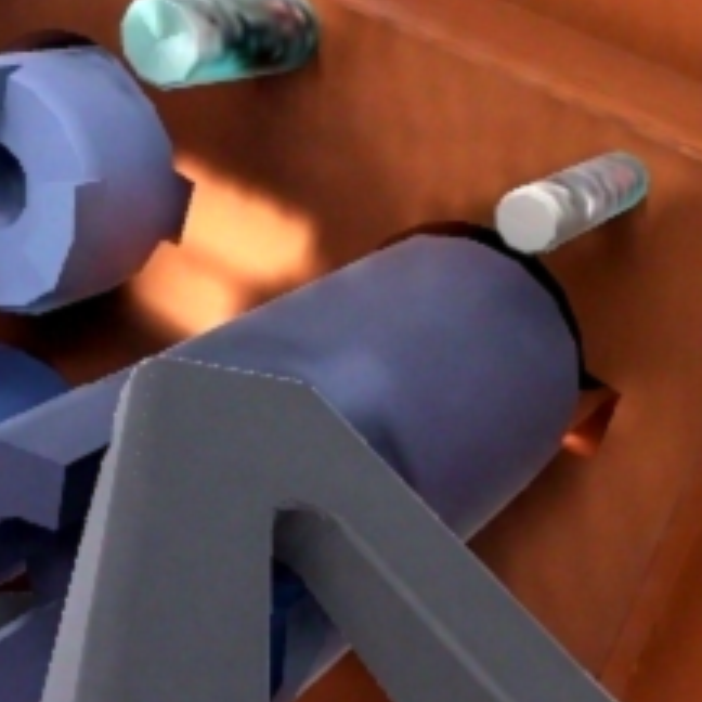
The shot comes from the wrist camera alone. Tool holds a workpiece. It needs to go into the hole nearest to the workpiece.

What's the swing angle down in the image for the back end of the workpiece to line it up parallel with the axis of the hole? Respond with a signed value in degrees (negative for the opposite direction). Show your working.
Leading end at [458, 367]
50 mm back along its center line: [159, 568]
If it were straight, that would be at [178, 545]
The difference has a component of 27.5 px down in the image
At about 12.31 px/mm, that's 27.5 / 12.31 = 2.2 mm
Its back end leans asin(2.2 / 50) = 3° that way, so its leading end points up in the image
So: -3

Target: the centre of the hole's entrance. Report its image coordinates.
[474, 357]

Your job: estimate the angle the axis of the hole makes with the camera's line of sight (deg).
29°

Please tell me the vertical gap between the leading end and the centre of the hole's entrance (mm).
5.6 mm

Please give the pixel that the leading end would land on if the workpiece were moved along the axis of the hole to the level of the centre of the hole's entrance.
[479, 353]

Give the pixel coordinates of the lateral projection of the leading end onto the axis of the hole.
[453, 370]
